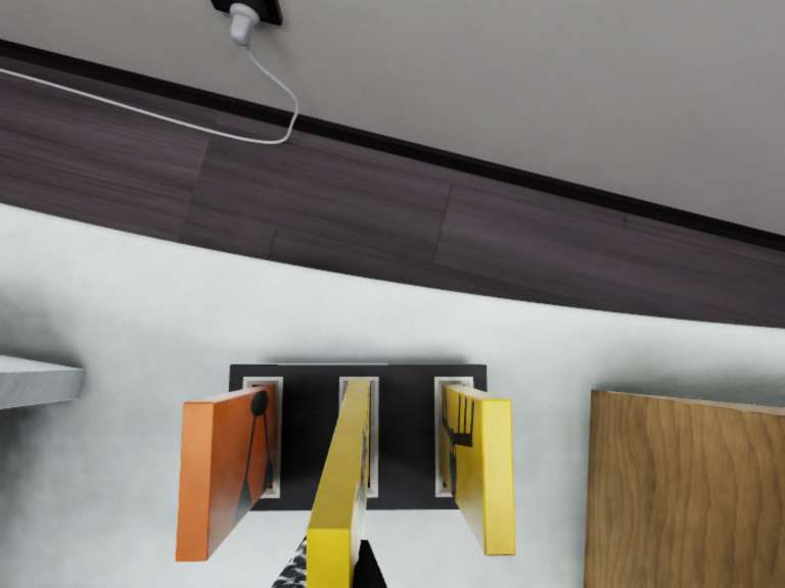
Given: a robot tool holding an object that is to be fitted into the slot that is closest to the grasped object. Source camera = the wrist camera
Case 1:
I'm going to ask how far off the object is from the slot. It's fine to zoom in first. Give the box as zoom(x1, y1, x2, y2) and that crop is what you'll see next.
zoom(140, 228, 500, 588)
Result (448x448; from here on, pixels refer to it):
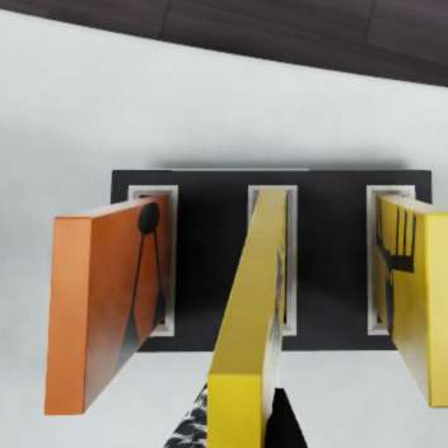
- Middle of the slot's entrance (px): (272, 259)
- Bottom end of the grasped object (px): (272, 248)
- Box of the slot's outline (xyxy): [253, 191, 290, 329]
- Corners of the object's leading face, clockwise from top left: (260, 187), (286, 188), (284, 308), (259, 307)
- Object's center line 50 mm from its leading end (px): (258, 338)
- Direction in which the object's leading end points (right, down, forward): [-0.01, -0.09, 1.00]
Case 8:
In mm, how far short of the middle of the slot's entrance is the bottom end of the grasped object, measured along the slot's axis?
Hard to tell from nearly end-on: probably 1 to 21 mm. A look from the side would help.
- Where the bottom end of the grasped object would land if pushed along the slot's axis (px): (273, 245)
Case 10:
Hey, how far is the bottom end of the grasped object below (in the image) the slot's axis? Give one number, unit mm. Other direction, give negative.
-3.7
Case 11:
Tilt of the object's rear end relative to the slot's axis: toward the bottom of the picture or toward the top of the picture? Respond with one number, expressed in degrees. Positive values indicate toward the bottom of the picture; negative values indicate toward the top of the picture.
13
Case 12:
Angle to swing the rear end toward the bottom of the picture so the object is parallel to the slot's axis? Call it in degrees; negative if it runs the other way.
-13
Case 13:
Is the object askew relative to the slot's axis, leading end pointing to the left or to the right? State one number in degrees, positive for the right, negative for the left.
1
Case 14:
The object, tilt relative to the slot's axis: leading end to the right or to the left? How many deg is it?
Right, 1 degree
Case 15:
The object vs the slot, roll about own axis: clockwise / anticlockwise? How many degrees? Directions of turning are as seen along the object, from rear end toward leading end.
Clockwise, 1 degree
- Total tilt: 13 degrees
